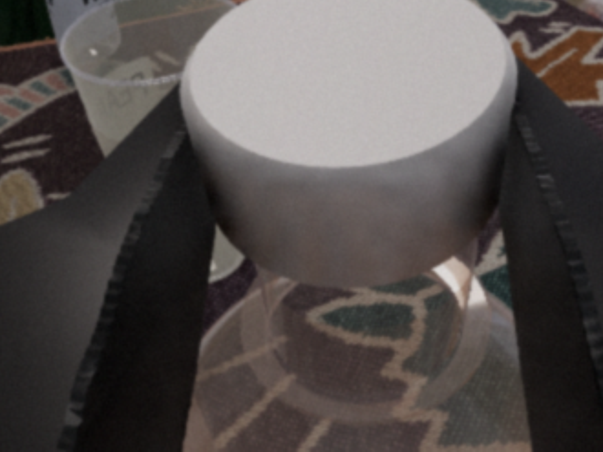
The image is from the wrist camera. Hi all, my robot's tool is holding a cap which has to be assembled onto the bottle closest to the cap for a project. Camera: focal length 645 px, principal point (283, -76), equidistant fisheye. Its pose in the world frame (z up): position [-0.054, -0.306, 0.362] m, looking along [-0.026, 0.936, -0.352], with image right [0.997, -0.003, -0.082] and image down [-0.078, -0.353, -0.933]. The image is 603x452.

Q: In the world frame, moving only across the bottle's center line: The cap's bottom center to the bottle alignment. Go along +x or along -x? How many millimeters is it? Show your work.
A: Move right ≈ 1.4 mm, along [1.00, -0.09, 0.00]
Move to the far side ≈ 3.9 mm, along [0.09, 1.00, 0.00]
x: 1.4 × 1.0 + 3.9 × 0.09 = 1.8 mm
Final answer: 1.8 mm +x
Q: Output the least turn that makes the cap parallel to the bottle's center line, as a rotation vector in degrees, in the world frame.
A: [-4, 2, 0]
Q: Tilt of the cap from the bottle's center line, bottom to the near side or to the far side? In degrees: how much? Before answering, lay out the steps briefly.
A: If it were straight, the cap would be seen about 48° from end-on
It's seen about 44° from end-on
Its top leans 48 - 44 = 4° to the near side, so its bottom points to the far side
Final answer: 4° to the far side
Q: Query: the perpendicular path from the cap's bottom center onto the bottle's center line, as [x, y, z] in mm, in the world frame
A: [1.7, 3.8, 0.0]
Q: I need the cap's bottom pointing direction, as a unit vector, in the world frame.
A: [0.03, 0.07, -1.00]
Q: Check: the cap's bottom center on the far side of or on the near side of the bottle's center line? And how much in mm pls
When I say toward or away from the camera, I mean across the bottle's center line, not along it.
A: 3.9 mm to the near side
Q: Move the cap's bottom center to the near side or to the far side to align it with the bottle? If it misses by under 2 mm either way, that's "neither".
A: far side
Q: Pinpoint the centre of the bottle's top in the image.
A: (367, 309)
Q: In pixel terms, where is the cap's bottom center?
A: (354, 164)
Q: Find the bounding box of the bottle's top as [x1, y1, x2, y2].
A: [240, 221, 492, 418]
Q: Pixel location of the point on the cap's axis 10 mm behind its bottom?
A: (349, 95)
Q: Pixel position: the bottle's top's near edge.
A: (367, 419)
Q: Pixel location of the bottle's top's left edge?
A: (241, 308)
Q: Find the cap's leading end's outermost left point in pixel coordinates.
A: (208, 167)
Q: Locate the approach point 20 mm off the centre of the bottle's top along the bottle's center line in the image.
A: (367, 221)
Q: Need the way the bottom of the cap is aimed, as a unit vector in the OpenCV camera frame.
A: [0.11, 0.90, 0.42]
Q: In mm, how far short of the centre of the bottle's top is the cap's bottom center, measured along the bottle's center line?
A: 33.5 mm
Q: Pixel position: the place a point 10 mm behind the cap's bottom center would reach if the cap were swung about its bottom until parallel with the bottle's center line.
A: (351, 91)
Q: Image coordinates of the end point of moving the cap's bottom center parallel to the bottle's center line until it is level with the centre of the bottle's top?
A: (357, 331)
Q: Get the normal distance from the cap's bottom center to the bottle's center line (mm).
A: 4.2
